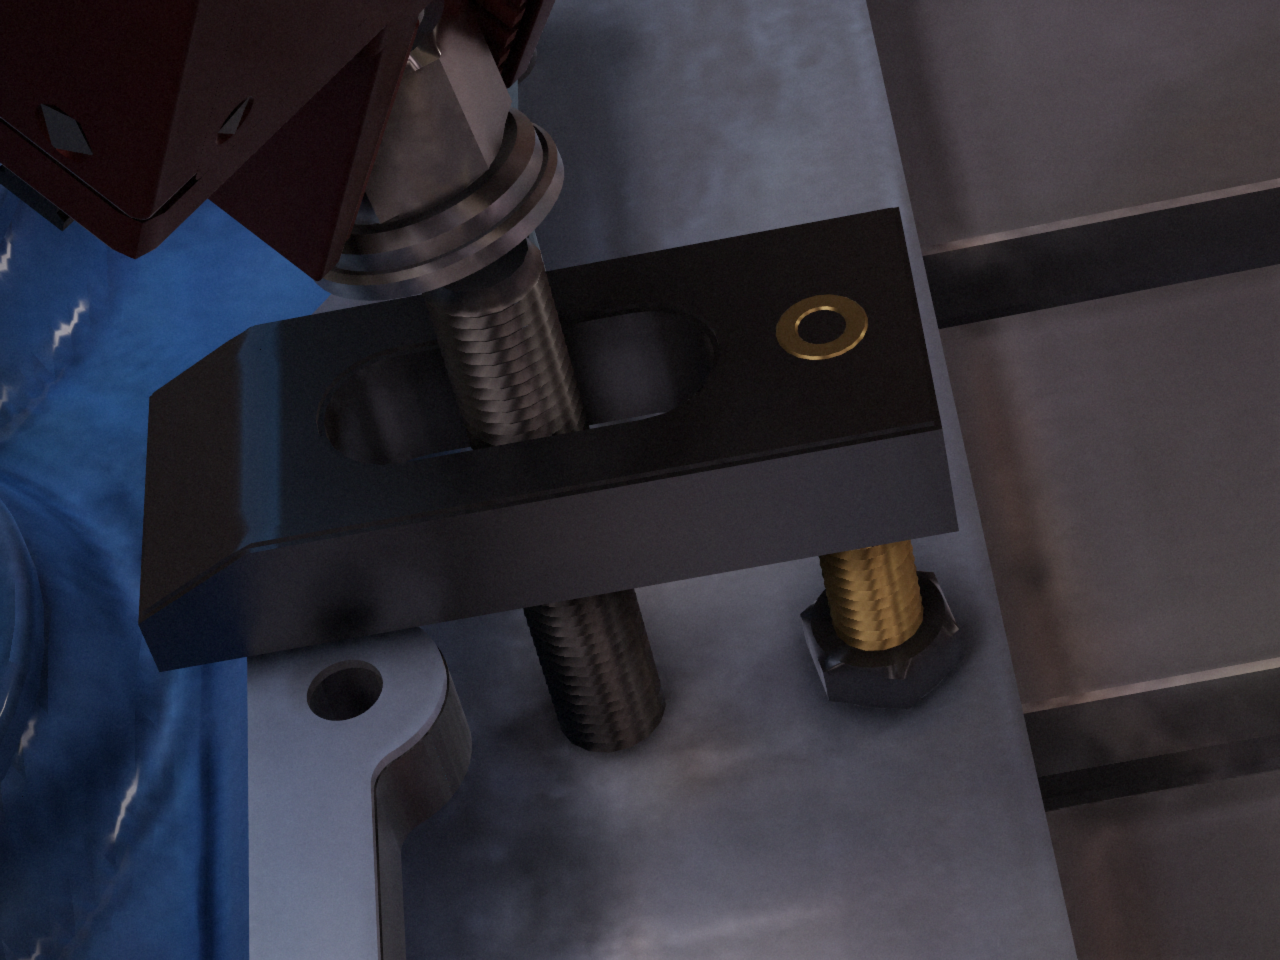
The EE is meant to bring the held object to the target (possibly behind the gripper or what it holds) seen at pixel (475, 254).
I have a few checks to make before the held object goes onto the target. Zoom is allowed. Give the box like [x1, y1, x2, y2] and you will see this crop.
[200, 0, 620, 420]
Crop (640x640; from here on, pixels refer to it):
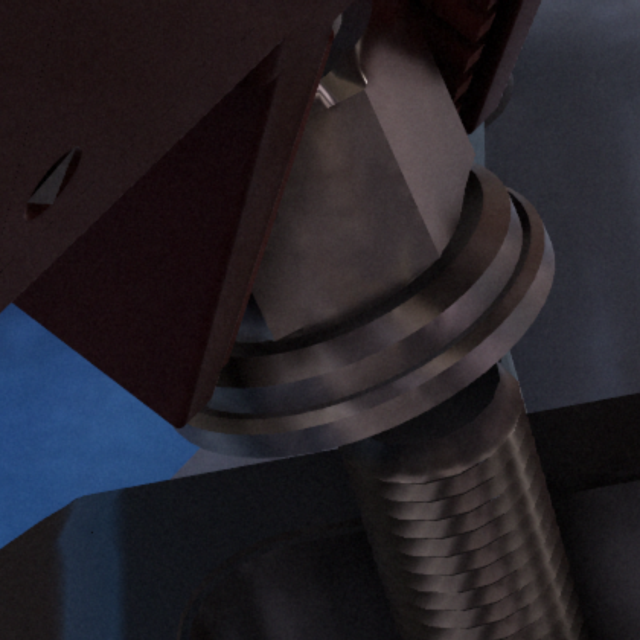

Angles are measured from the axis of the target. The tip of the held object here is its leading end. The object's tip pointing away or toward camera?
toward

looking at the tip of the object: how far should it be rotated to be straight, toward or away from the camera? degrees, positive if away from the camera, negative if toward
+10°

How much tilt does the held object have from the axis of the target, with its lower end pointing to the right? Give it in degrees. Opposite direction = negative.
7

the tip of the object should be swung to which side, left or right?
left

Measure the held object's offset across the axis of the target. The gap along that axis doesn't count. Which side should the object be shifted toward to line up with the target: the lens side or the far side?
the far side

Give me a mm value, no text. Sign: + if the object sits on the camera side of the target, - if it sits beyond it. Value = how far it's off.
1
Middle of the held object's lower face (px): (357, 325)
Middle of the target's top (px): (420, 388)
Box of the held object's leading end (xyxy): [163, 199, 554, 457]
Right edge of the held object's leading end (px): (551, 243)
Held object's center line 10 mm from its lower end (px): (307, 219)
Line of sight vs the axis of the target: 49°
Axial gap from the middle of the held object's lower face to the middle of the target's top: 9 mm
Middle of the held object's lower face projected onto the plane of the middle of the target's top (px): (383, 409)
